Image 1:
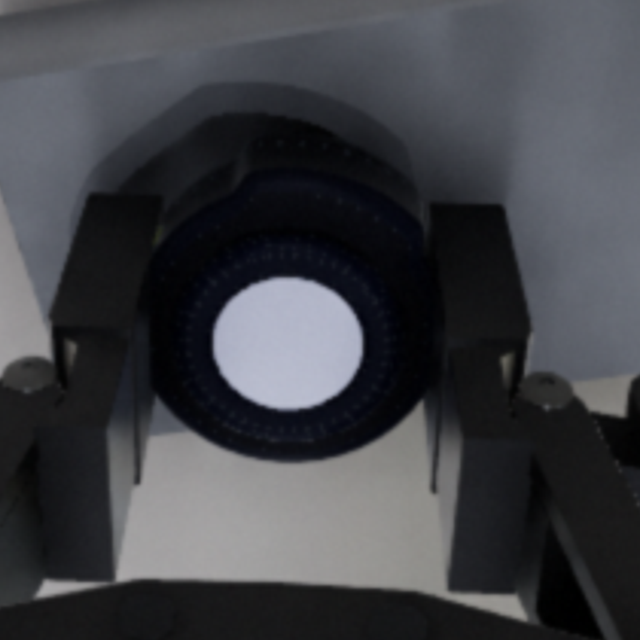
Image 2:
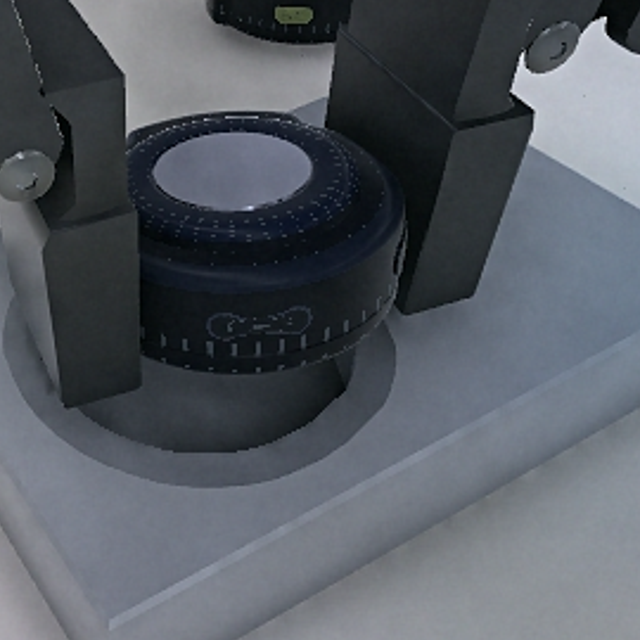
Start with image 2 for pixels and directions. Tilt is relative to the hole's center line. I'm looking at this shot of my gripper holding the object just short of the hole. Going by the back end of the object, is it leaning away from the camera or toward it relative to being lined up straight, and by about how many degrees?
Away from the camera, 7°

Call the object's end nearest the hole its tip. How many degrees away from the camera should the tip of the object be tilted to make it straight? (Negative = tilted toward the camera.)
7°

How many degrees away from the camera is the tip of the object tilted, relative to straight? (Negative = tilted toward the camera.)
-7°

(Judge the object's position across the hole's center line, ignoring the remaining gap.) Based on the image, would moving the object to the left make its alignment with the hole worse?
No

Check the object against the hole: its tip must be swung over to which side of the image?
Left

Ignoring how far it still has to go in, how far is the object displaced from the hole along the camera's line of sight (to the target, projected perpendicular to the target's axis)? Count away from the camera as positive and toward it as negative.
+2.3 mm

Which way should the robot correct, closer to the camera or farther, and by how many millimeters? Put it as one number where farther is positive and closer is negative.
-2.3 mm

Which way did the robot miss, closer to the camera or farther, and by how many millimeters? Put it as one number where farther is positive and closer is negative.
+2.3 mm
